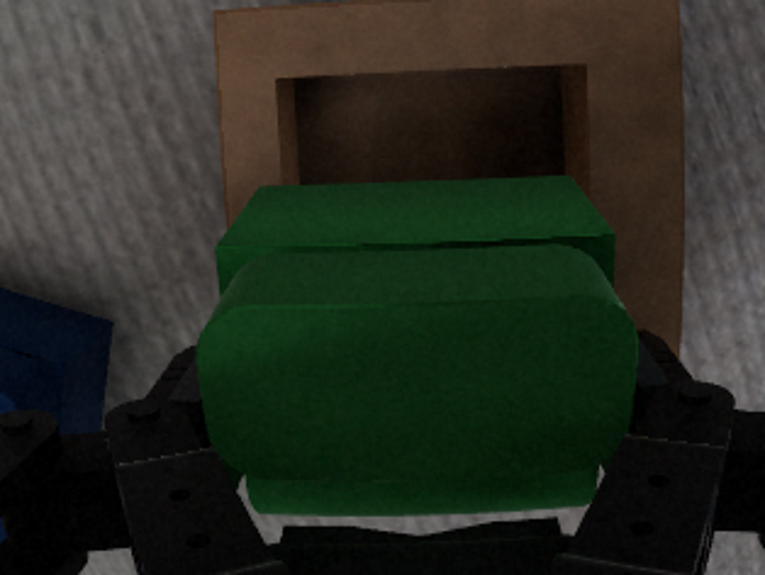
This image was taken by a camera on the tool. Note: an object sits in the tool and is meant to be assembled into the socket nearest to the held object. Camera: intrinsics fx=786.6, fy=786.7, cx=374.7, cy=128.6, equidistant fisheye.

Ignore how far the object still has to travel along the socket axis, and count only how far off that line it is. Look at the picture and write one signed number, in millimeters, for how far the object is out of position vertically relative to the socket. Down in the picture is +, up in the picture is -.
+19.8 mm
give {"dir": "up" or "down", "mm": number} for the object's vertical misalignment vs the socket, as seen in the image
{"dir": "down", "mm": 19.8}
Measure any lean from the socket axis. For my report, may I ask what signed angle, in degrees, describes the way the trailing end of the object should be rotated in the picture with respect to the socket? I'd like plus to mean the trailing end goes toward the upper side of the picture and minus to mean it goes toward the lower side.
+6.9°
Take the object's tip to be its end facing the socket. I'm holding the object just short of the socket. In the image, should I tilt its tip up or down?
Down
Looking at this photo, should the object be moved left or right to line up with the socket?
It should be moved right.
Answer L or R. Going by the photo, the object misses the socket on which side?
L
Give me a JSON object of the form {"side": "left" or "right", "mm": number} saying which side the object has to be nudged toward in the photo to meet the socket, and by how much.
{"side": "right", "mm": 4.2}
